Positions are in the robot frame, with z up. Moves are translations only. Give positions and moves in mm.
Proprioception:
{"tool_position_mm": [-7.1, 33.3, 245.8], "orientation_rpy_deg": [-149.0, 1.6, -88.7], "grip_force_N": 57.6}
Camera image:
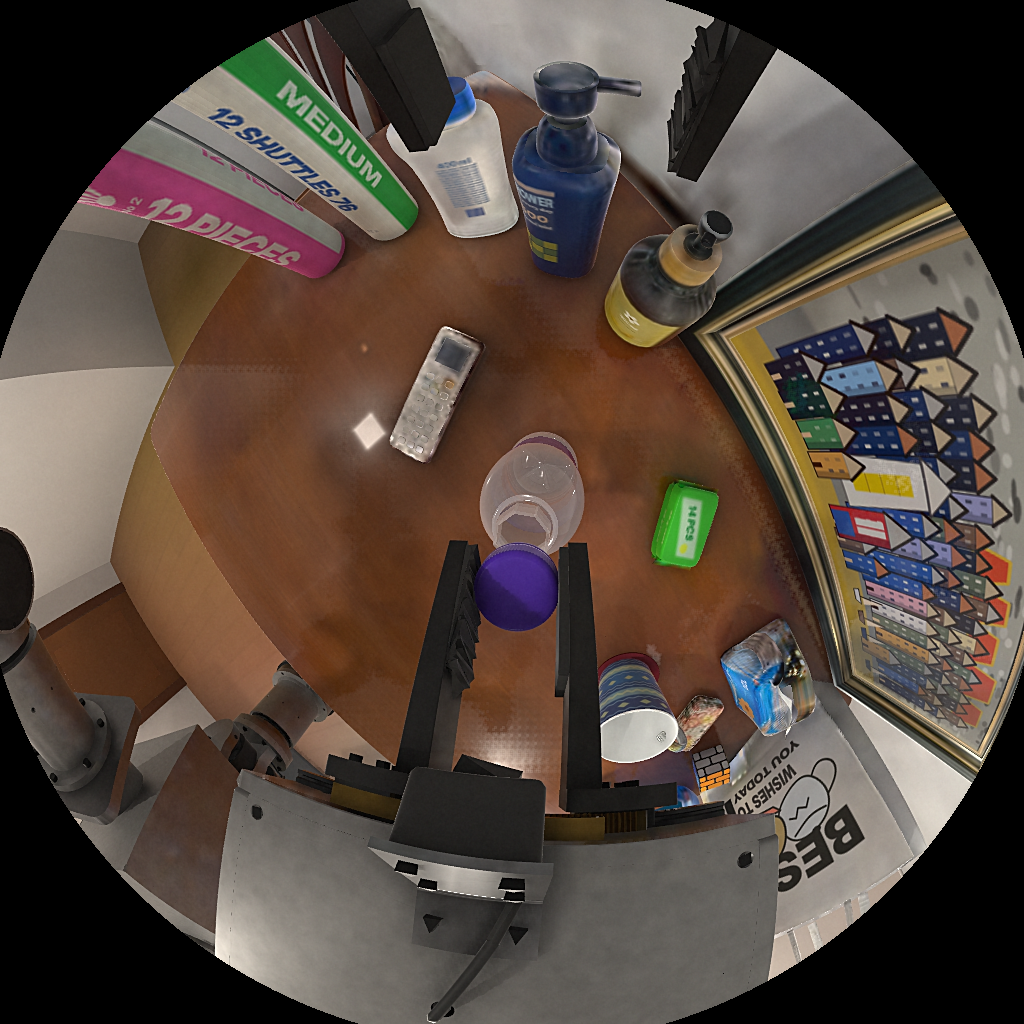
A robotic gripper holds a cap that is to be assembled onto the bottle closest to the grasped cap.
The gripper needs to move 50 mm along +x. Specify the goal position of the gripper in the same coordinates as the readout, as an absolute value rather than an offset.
[42.9, 33.3, 245.8]
